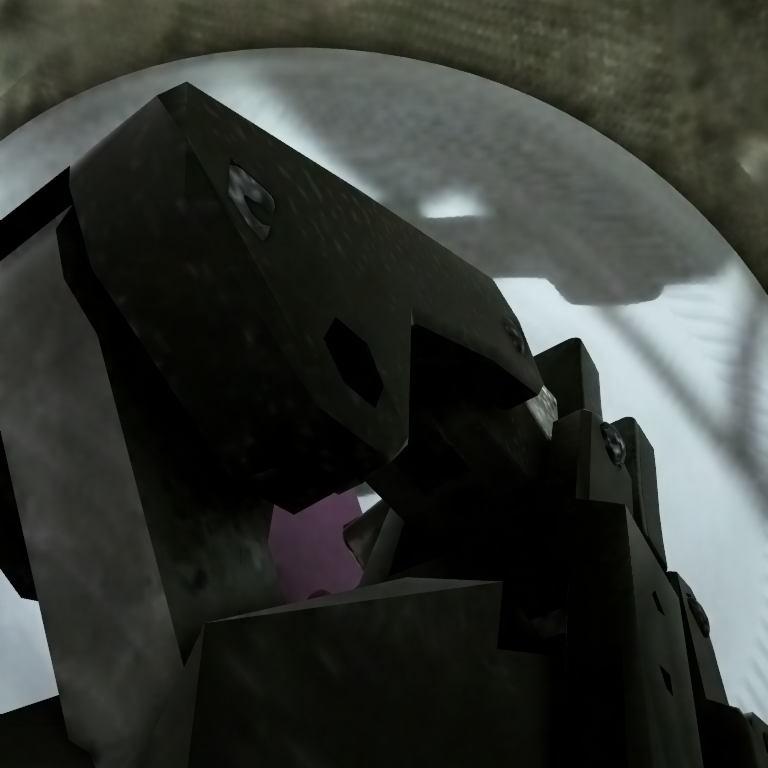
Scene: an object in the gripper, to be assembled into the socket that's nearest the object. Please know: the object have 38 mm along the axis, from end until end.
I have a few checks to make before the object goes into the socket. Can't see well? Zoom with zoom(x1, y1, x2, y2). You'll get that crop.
zoom(180, 460, 480, 760)
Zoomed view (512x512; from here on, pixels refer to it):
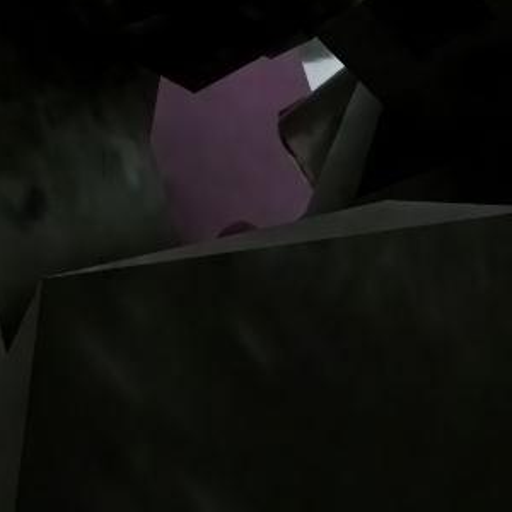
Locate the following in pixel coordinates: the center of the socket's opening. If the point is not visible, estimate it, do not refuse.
(267, 297)
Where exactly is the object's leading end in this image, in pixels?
(314, 176)
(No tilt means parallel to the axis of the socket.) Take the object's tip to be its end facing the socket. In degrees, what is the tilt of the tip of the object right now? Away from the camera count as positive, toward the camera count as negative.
-15°
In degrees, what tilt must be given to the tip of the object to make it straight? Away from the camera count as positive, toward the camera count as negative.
+15°
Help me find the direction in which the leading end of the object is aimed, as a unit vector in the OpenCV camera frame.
[-0.81, 0.58, 0.00]
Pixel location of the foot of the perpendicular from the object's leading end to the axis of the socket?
(354, 248)
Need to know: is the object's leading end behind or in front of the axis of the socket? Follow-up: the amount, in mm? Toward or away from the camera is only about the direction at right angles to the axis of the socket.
0.0 mm
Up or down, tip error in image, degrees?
Down 5°
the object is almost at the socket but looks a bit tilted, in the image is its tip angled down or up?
its tip is angled down.
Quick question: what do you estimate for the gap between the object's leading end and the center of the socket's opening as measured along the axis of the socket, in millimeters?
10.7
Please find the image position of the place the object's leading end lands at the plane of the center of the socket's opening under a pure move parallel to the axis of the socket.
(230, 227)
